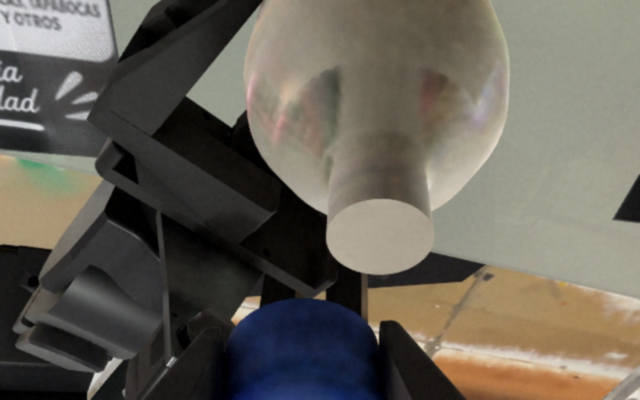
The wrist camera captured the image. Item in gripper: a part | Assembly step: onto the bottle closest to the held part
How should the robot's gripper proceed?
Tilt the part's tail end 5.4 degrees left and 10.8 degrees to the far side, pivoting on its leading end. Move the part 15 mm right and 1 mm to the far side. Then guide it straight on.
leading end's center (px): (302, 357)
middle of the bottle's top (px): (379, 239)
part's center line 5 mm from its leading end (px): (302, 378)
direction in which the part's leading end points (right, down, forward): [-0.04, -0.51, 0.86]
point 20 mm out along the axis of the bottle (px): (382, 311)
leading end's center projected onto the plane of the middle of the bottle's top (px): (312, 234)
